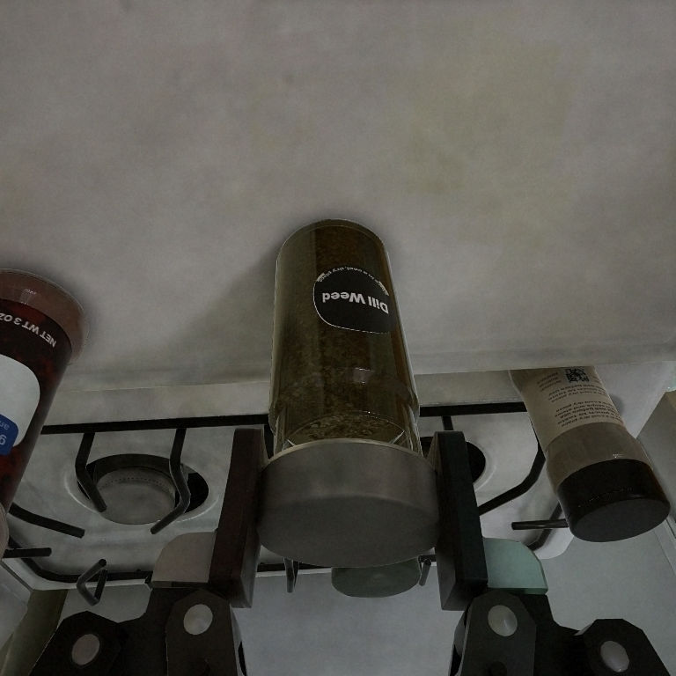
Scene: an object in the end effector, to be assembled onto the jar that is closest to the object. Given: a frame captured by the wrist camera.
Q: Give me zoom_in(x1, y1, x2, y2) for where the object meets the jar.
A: zoom_in(170, 280, 500, 610)
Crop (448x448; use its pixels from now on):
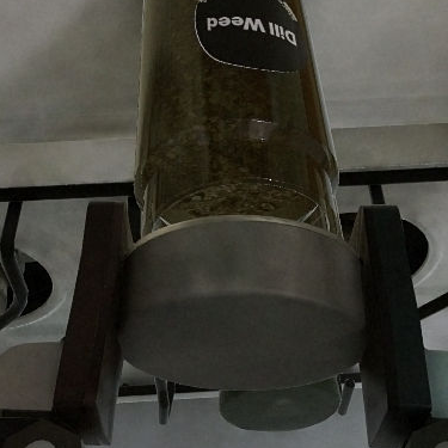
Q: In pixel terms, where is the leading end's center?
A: (241, 276)
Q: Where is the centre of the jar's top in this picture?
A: (240, 239)
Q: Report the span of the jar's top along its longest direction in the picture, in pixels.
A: 195 px
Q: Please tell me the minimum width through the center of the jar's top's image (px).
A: 110 px
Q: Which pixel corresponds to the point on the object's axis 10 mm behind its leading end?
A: (241, 329)
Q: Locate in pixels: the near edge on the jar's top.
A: (236, 178)
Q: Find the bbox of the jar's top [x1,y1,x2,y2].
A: [142, 179, 337, 289]
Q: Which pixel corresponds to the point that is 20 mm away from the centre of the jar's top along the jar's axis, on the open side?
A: (247, 334)
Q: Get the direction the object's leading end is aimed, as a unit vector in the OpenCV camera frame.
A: [0.01, -0.75, 0.66]
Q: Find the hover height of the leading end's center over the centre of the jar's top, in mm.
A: 11 mm
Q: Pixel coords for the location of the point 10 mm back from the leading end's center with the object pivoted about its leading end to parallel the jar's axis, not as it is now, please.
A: (245, 327)
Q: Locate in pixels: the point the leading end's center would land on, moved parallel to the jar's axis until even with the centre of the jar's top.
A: (238, 227)
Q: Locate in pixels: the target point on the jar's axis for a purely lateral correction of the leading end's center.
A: (244, 288)
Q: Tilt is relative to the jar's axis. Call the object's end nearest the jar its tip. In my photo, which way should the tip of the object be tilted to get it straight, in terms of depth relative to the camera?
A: Away from the camera
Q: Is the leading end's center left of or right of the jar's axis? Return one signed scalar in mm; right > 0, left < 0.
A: 0
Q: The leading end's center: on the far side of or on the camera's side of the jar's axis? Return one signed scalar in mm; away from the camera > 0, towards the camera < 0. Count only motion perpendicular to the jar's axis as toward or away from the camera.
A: -4
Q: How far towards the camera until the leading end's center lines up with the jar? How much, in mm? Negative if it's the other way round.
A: -4
